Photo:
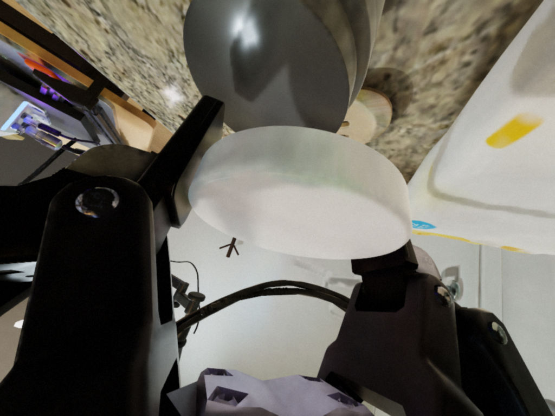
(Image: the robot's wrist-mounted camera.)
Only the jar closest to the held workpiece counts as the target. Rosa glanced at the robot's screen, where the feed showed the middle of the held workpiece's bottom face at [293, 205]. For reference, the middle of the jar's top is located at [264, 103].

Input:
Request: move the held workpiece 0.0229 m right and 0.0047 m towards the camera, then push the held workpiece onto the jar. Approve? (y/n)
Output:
No. That move goes the wrong way. Tilt the held workpiece's rear end 5° left and 11° away from the camera, pivoting on its leading end. Move the held workpiece 0.0229 m left and 0.0047 m towards the camera. Then push it straight on.
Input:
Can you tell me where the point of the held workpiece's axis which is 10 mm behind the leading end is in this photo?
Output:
[288, 231]
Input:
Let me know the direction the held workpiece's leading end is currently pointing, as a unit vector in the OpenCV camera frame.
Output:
[0.20, -0.88, 0.43]
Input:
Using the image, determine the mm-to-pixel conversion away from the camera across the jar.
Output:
2.2
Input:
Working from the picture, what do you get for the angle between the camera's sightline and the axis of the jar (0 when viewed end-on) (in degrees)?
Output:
48
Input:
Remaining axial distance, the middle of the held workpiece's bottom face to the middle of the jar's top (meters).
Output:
0.0309 m
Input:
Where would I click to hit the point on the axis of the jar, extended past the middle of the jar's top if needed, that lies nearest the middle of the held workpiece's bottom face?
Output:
[231, 176]
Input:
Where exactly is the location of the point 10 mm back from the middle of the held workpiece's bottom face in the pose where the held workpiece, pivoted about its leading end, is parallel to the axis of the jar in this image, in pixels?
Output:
[285, 231]
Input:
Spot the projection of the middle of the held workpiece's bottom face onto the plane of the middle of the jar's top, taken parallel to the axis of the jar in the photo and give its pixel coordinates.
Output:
[316, 136]
